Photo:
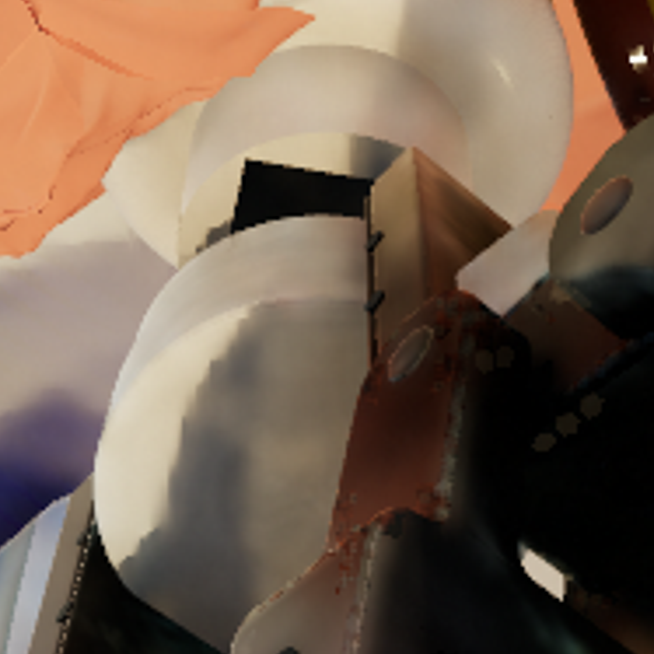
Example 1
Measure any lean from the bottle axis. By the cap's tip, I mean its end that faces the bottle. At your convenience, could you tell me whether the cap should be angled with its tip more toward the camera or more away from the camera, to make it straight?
Toward

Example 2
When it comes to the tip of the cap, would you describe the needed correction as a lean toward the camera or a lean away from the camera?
Toward

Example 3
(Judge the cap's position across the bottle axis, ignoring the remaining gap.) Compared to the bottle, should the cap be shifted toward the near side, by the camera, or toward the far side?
Toward the near side, 7.2 mm.

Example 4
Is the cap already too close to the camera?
No

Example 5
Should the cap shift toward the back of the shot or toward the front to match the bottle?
Toward the front
